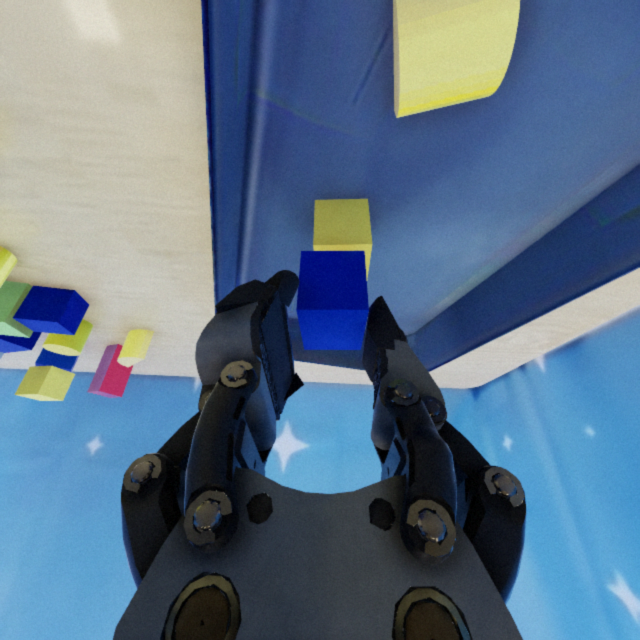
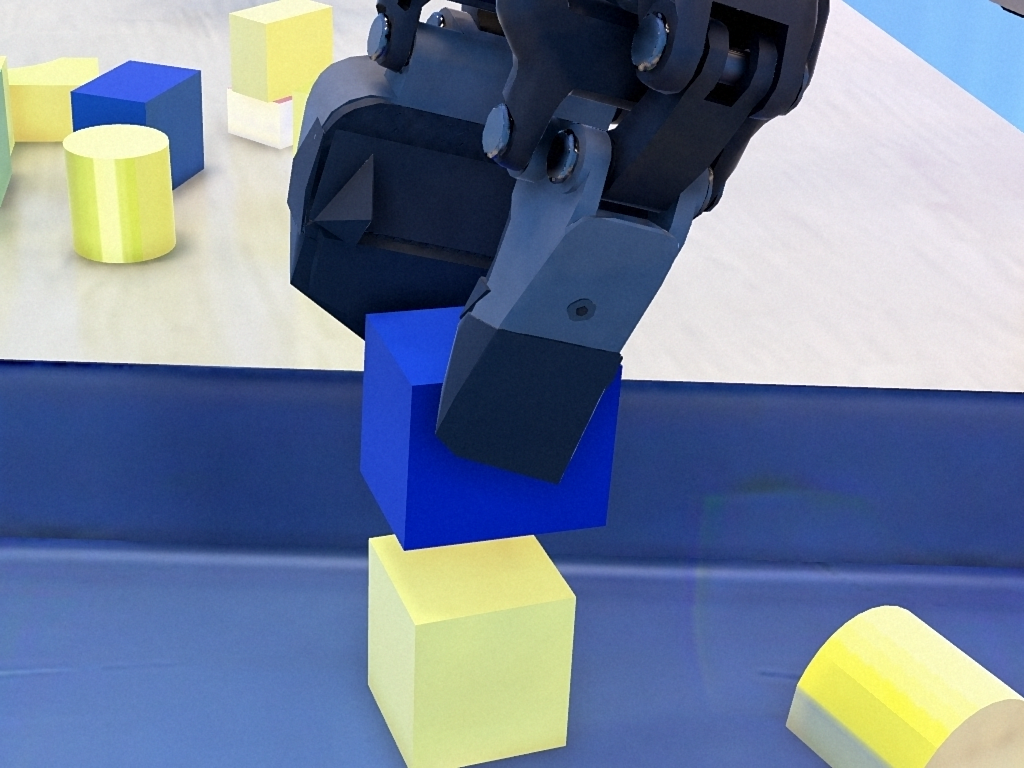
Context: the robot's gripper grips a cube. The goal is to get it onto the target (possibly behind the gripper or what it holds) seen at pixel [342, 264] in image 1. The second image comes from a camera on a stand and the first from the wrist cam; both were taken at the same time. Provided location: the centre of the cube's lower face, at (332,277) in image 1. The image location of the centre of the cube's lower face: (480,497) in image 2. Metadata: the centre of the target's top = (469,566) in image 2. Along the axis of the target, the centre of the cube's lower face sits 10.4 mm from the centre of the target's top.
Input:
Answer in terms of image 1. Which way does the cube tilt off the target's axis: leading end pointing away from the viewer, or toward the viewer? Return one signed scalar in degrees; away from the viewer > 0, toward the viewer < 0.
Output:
+2
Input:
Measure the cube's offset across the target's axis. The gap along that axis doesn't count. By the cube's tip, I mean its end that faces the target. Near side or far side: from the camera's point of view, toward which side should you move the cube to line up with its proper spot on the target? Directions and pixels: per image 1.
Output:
Far side
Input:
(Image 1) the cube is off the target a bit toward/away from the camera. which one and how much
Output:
toward, 3.3 mm
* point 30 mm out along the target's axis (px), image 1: (343,316)
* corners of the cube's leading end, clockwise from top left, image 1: (301,251), (364,250), (358,298), (307,298)
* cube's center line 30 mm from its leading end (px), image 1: (332,332)
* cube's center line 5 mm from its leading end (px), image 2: (482,472)
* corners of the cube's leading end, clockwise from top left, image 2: (360,470), (549,450), (605,525), (403,551)
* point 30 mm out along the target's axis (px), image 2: (475,411)
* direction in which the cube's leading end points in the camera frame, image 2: [-0.07, 0.89, 0.44]
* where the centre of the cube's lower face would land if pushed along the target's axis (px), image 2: (478,549)
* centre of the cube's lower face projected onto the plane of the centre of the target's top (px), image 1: (332,260)
